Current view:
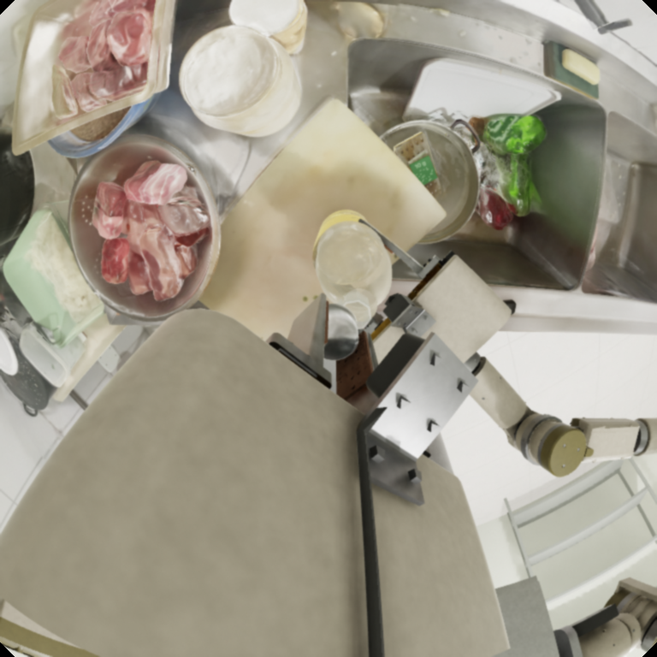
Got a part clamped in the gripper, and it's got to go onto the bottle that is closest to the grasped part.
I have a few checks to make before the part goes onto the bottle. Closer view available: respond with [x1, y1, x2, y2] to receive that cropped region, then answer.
[280, 250, 400, 370]
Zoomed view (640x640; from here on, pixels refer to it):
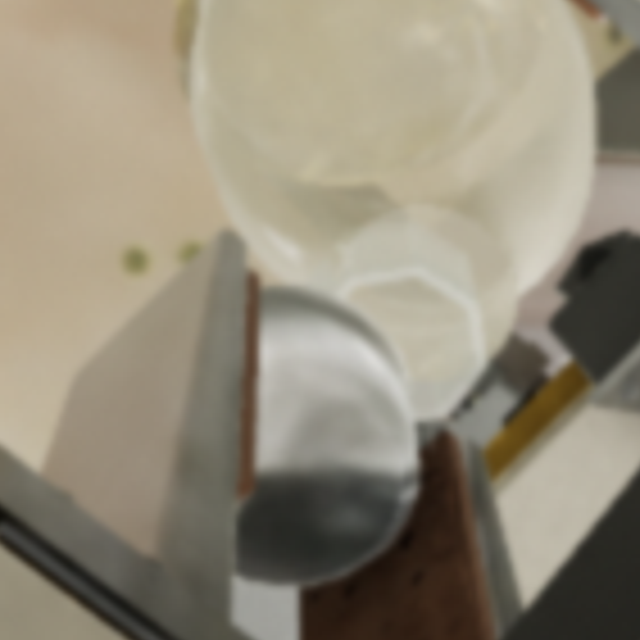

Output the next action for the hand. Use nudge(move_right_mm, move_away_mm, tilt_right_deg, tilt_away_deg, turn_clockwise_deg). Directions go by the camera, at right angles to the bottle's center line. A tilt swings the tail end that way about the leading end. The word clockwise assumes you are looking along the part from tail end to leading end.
nudge(14.7, 6.1, 1, 0, 0)

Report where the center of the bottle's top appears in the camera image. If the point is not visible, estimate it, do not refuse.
(398, 350)

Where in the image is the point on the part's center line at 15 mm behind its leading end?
(284, 462)

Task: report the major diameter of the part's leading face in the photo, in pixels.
250

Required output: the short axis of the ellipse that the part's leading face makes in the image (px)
218

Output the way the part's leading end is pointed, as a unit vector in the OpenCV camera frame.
[0.02, -0.49, 0.87]

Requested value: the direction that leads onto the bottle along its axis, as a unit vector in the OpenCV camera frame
[0.01, -0.49, 0.87]

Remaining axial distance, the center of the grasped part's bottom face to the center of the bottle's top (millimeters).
22.0 mm

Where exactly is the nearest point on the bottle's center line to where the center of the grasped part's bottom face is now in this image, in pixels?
(410, 433)

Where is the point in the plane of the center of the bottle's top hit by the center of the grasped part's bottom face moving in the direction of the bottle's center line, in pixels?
(284, 318)

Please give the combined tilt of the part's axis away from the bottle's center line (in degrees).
1
